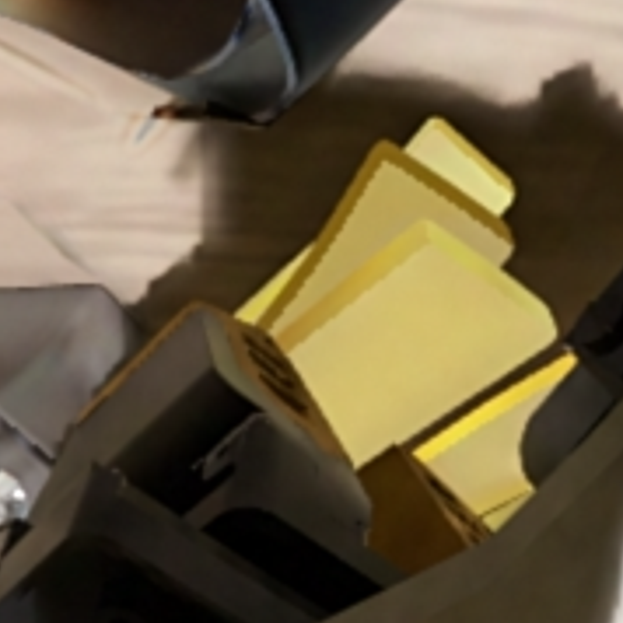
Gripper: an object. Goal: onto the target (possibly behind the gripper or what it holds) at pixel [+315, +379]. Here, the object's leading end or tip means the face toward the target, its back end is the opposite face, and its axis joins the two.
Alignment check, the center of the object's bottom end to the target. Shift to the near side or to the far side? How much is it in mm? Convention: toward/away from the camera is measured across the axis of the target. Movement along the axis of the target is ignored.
Near side, 2.8 mm
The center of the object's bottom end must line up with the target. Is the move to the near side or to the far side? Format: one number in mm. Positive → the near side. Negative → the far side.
2.8
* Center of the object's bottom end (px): (313, 392)
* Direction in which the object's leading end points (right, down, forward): [0.11, -0.67, 0.74]
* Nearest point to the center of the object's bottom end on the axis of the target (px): (314, 382)
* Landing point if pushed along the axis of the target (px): (314, 389)
